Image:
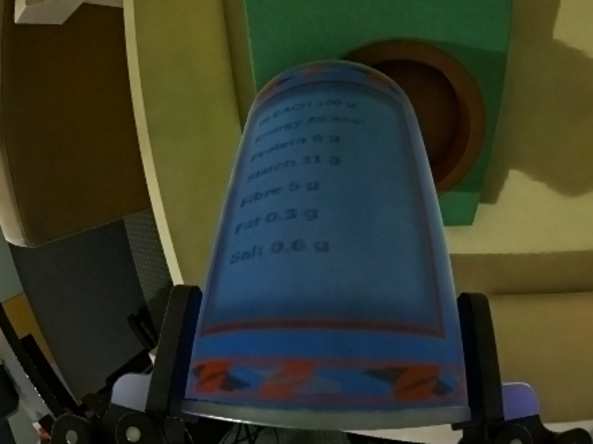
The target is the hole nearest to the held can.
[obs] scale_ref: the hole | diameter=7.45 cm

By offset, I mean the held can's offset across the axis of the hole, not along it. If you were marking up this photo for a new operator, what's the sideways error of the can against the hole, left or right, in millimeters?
Left, 30.4 mm
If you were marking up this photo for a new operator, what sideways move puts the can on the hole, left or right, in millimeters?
Right, 30.4 mm
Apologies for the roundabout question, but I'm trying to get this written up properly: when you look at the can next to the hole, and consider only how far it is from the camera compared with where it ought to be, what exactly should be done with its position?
Move it farther from the camera
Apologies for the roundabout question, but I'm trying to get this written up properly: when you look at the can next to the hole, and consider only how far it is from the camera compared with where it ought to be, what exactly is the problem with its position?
It's too close to the camera
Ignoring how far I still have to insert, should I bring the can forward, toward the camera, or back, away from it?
I should bring it back.
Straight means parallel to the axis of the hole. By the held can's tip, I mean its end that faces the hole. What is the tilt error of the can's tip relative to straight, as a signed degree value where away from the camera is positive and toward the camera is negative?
-16°
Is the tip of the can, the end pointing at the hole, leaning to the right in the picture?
Yes
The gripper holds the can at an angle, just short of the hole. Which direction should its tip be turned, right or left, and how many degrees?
Left, 5 degrees
